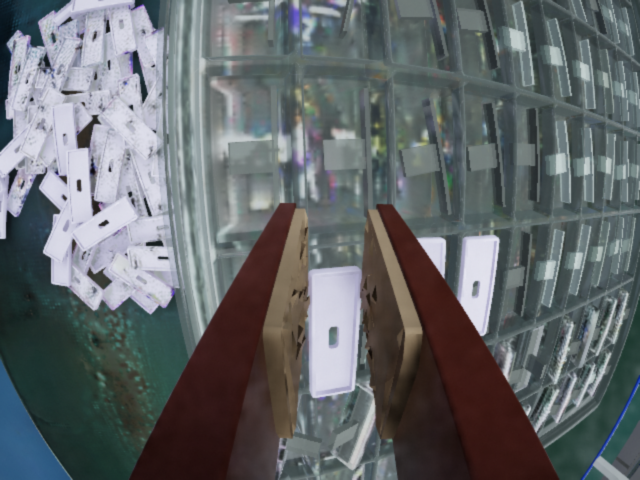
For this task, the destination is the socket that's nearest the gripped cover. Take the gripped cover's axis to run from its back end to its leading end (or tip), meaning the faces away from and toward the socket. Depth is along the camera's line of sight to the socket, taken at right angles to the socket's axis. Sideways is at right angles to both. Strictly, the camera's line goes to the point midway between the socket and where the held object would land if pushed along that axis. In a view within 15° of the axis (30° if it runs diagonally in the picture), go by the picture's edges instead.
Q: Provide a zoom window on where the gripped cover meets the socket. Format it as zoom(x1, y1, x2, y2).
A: zoom(150, 170, 450, 470)
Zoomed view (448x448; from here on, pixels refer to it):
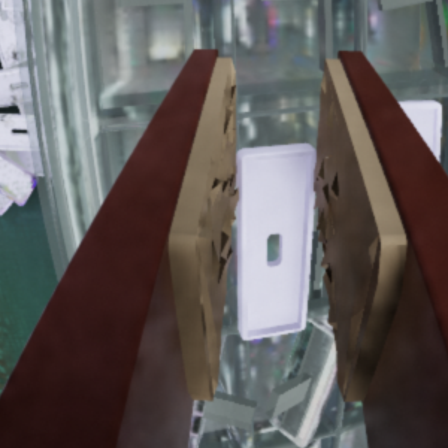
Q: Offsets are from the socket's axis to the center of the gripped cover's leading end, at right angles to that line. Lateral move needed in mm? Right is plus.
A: 6 mm
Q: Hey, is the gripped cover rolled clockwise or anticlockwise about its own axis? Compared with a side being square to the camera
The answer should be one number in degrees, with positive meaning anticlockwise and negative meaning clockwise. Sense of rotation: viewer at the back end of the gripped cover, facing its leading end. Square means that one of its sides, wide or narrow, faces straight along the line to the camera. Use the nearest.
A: -25
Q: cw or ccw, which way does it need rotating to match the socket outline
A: ccw
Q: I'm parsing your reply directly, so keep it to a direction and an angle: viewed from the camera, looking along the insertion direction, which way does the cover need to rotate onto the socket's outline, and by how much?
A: counterclockwise 2°
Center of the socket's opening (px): [300, 223]
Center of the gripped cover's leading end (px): [271, 245]
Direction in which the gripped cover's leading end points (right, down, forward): [-0.25, -0.26, 0.93]
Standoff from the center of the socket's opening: 5 mm
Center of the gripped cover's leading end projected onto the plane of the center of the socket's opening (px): [263, 232]
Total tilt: 2°
